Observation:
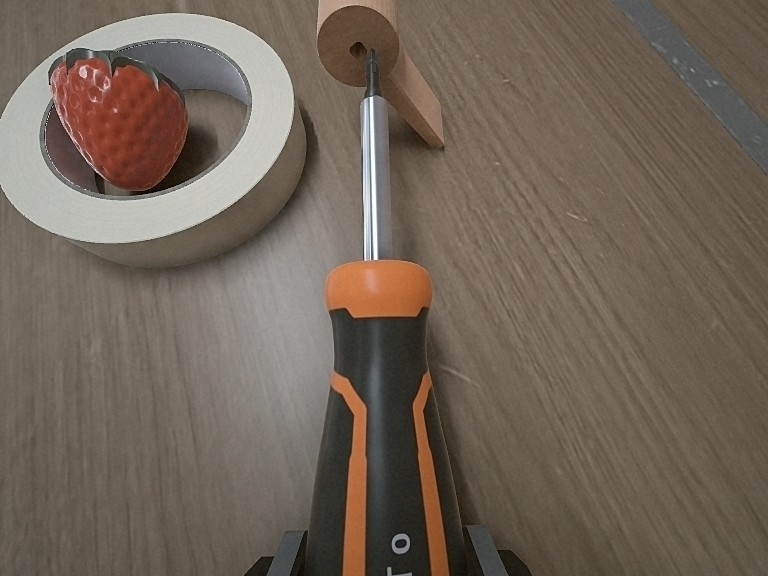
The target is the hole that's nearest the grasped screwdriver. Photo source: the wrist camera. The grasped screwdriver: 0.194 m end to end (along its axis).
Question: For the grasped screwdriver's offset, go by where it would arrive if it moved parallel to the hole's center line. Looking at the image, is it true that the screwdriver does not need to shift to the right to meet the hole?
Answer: Yes
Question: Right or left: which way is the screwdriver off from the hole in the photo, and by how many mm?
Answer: Right, 4.6 mm
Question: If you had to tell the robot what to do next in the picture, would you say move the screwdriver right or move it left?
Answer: I'd say move it left.
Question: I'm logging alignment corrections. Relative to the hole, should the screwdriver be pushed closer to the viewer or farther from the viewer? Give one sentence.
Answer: It should be pushed farther from the viewer.
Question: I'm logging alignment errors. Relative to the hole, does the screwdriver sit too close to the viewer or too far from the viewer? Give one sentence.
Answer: It sits too close to the viewer.
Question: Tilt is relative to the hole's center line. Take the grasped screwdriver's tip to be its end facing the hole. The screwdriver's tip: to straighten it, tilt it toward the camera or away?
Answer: Away, by 9.6°.
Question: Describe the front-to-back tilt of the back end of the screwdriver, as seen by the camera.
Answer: Leaning away from the camera
